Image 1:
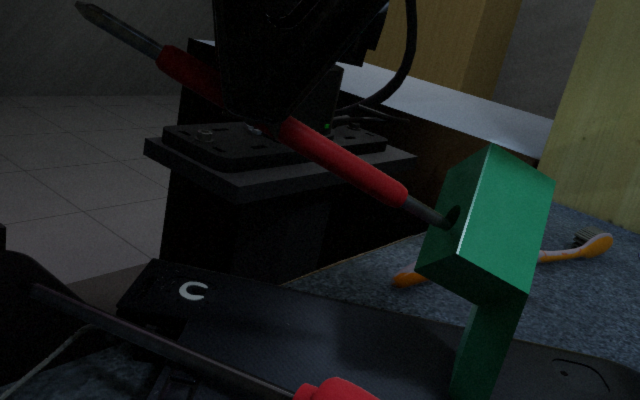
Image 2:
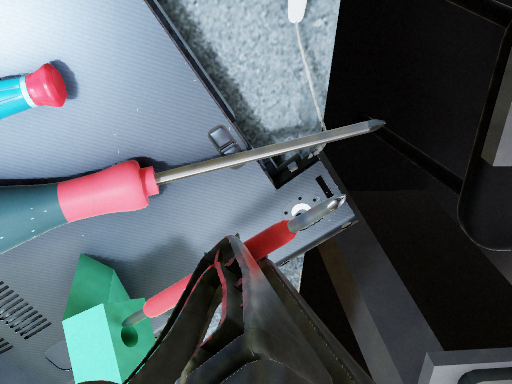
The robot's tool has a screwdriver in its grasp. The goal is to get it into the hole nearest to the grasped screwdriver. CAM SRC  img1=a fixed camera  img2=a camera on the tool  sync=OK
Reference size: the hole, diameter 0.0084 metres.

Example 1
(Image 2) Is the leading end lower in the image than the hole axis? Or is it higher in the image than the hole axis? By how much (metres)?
0.0046 m higher

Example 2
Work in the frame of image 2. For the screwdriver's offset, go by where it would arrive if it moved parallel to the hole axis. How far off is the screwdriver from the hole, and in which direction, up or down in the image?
4.6 mm up

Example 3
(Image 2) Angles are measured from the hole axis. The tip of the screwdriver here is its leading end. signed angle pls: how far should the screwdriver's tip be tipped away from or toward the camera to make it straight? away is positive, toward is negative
-9°

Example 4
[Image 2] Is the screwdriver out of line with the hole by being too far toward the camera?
Yes
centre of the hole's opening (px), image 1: [451, 218]
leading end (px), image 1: [448, 227]
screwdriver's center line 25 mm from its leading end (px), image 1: [375, 182]
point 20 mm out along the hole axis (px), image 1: [389, 183]
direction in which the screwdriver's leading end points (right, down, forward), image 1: [0.82, 0.46, 0.35]
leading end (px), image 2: [123, 324]
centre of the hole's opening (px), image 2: [129, 336]
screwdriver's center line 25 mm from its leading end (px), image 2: [164, 301]
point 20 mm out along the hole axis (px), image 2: [169, 320]
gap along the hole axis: 0.0011 m
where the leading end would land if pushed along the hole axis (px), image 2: [121, 325]
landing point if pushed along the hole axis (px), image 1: [452, 229]
